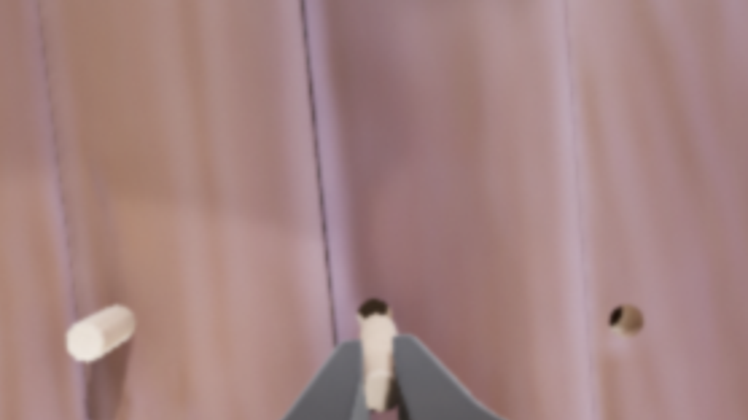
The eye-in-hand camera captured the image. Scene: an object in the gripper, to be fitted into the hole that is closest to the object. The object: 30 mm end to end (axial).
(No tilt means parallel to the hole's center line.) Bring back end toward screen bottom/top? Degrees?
Toward screen top, 7°
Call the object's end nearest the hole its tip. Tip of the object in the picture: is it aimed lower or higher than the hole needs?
higher
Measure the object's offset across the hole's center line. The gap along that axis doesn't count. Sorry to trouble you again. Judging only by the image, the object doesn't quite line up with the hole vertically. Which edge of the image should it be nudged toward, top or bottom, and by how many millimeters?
Top, 1.7 mm
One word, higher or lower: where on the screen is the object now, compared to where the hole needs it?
lower
